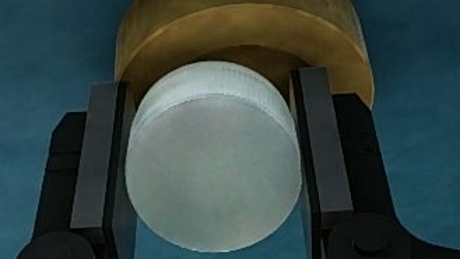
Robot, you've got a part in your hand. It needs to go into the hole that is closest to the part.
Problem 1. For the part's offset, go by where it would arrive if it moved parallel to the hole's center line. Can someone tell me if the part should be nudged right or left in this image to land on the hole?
It should be nudged right.
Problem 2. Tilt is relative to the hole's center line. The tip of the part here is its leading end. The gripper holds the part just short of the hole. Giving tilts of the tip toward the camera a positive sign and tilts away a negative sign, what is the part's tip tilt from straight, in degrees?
-22°
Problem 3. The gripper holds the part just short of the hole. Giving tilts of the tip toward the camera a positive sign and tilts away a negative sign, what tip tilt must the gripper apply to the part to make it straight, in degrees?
+22°
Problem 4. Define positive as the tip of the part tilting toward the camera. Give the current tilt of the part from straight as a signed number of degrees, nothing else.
-22
